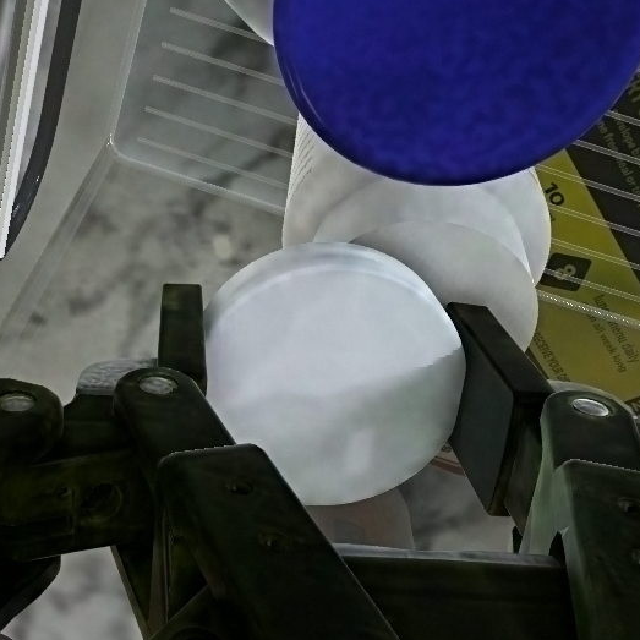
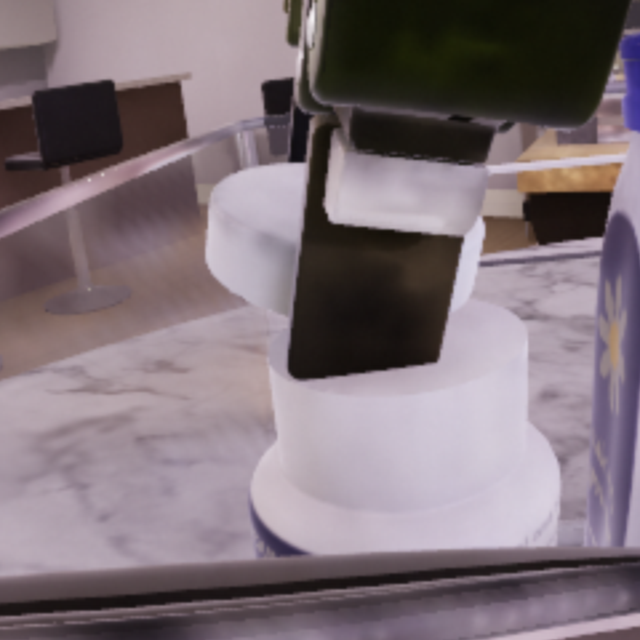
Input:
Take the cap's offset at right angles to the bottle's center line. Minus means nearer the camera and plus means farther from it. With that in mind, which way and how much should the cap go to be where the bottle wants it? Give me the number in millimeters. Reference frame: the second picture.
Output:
-16.1 mm

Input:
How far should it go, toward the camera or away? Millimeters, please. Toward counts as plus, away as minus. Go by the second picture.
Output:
+16.1 mm

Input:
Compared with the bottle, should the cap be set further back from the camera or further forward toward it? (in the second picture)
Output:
Further forward

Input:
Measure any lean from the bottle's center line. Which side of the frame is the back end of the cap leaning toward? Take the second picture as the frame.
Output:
Right

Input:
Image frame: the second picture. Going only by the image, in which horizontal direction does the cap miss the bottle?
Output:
Leftward

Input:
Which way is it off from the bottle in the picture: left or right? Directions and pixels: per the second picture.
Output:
Left

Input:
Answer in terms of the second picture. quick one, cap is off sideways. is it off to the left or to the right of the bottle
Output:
to the left

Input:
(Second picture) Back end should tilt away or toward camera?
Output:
away

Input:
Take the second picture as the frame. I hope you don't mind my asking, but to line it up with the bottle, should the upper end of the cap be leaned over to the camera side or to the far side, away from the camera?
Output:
Far side

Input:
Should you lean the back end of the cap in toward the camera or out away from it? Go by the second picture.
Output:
away
